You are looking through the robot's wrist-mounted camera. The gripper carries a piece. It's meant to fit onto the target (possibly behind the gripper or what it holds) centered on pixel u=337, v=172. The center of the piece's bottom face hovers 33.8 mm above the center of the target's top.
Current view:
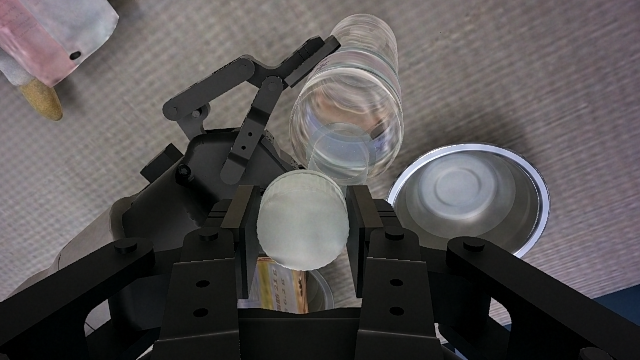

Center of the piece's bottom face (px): (303, 211)
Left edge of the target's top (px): (307, 165)
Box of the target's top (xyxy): [307, 145, 367, 198]
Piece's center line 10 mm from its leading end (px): (302, 222)
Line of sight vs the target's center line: 29.1 degrees
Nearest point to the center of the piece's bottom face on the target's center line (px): (328, 218)
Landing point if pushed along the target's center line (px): (315, 166)
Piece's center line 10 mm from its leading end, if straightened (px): (298, 227)
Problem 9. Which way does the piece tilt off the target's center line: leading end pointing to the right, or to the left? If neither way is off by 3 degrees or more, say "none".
Left
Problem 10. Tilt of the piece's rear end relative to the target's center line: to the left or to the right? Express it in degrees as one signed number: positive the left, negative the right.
-5.4
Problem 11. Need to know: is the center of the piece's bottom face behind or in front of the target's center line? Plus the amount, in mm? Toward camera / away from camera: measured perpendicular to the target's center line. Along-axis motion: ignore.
0.7 mm in front
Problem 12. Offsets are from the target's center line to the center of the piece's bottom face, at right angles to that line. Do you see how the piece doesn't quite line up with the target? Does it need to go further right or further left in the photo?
It needs to go further right.
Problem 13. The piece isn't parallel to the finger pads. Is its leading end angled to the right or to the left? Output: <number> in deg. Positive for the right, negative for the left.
0.8
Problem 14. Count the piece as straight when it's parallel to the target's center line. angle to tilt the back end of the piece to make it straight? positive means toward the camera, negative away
-11.6°
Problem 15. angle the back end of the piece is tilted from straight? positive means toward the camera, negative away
+11.6°
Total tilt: 12.8 degrees
